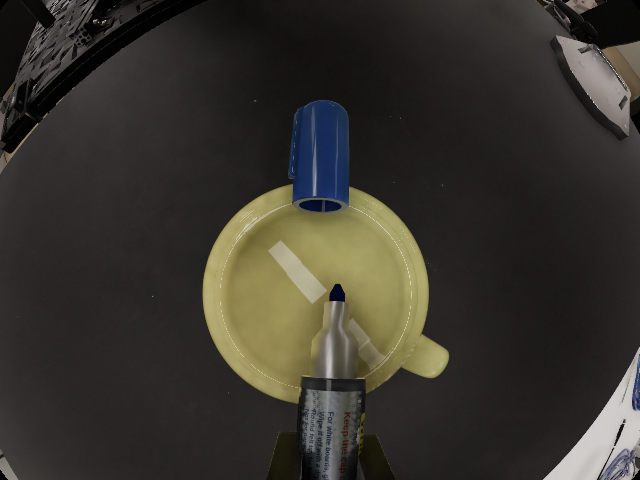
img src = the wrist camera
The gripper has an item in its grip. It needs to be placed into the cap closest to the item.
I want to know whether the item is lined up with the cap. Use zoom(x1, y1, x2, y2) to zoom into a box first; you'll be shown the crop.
zoom(230, 130, 500, 400)
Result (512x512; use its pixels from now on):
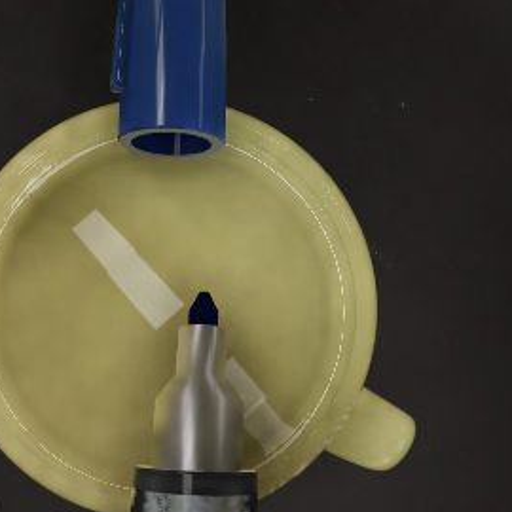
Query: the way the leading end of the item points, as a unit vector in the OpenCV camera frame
[0.06, -0.89, 0.45]
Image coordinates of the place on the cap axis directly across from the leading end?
(165, 289)
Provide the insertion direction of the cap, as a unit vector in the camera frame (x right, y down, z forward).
[0.04, -0.99, 0.16]
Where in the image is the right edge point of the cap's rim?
(211, 145)
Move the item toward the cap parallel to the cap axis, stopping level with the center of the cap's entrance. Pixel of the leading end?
(208, 145)
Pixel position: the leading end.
(204, 291)
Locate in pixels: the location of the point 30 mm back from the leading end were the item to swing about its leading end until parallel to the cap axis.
(196, 474)
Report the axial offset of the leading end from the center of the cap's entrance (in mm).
23 mm
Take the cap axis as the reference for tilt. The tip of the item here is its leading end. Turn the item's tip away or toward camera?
toward
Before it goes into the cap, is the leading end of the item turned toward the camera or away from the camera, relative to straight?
away
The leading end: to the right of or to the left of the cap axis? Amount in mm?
right, 6 mm
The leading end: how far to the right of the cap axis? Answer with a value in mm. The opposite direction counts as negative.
6
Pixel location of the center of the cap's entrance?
(171, 144)
